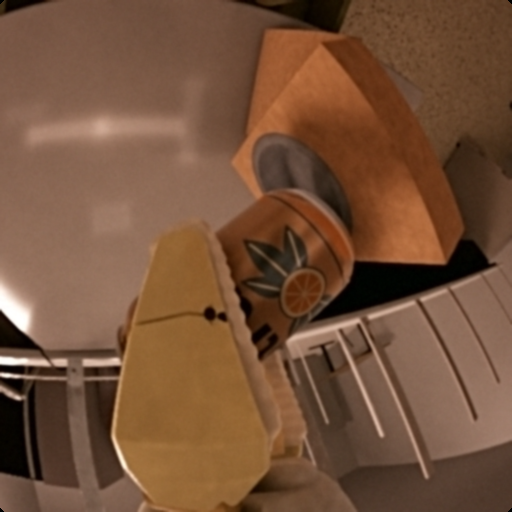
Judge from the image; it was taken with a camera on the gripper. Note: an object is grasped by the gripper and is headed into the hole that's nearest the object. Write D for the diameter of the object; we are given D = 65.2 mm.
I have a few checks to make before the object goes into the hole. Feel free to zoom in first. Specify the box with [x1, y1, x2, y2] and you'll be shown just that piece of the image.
[210, 90, 460, 340]
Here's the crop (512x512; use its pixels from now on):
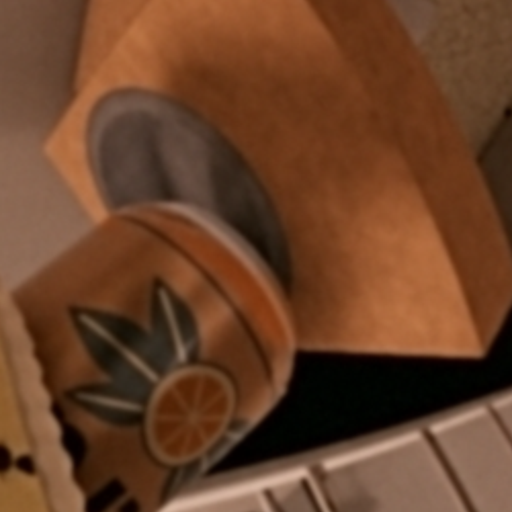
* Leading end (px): [221, 284]
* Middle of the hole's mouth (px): [176, 217]
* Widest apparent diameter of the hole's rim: 236 px
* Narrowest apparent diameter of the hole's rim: 119 px
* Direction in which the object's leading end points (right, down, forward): [0.76, -0.63, 0.17]
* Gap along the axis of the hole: 5 mm
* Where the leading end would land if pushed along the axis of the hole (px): [233, 274]
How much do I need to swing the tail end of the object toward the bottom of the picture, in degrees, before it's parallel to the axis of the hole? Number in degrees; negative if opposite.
-1
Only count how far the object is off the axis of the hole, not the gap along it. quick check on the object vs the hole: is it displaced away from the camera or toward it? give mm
toward the camera, 6 mm
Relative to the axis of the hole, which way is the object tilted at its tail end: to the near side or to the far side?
Far side
